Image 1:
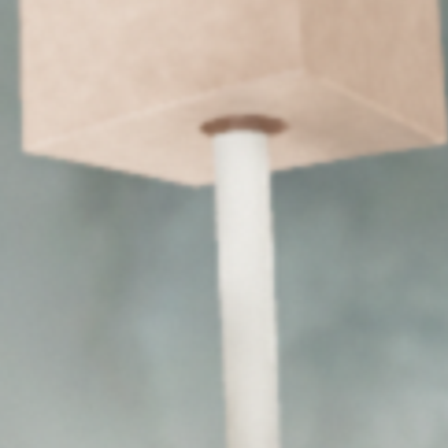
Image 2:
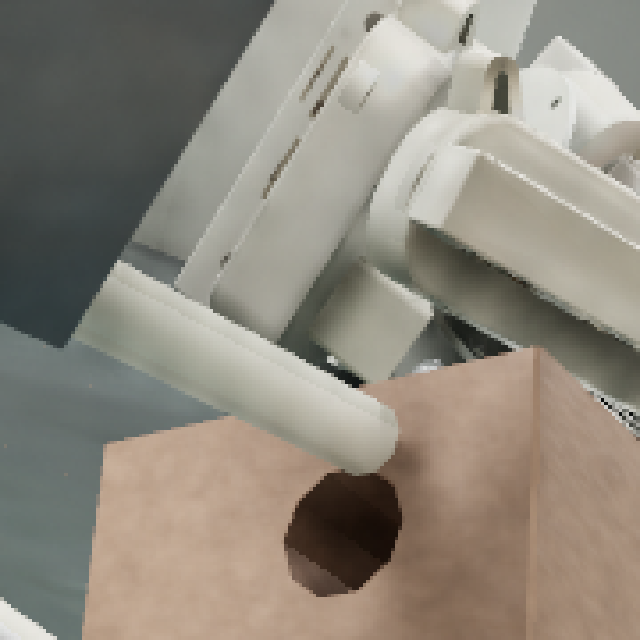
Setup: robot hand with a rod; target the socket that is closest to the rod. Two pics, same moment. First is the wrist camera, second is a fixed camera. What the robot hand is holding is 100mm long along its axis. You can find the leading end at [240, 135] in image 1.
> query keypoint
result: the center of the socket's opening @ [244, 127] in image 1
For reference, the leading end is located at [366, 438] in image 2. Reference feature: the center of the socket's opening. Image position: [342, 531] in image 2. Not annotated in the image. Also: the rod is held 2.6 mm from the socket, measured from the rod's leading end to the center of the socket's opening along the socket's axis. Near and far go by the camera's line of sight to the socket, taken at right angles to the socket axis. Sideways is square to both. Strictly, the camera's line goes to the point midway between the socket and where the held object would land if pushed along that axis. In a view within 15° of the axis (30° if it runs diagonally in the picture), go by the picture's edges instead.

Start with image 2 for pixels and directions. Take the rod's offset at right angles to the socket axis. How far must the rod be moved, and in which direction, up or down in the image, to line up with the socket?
6.0 mm down

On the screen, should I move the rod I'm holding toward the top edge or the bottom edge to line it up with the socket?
bottom

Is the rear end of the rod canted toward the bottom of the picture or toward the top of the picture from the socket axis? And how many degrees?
down, 7.0 deg

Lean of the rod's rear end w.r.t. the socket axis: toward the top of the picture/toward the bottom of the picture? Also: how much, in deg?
down, 7.0 deg
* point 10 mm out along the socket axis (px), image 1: [247, 216]
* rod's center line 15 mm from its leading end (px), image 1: [246, 280]
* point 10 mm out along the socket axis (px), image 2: [260, 473]
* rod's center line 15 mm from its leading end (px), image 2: [226, 366]
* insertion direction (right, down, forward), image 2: [0.51, 0.39, 0.76]
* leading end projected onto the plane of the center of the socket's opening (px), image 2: [386, 453]
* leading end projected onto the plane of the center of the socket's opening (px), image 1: [239, 111]

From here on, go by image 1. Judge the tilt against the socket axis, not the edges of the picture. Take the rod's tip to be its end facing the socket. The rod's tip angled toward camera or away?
toward

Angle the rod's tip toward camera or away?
away
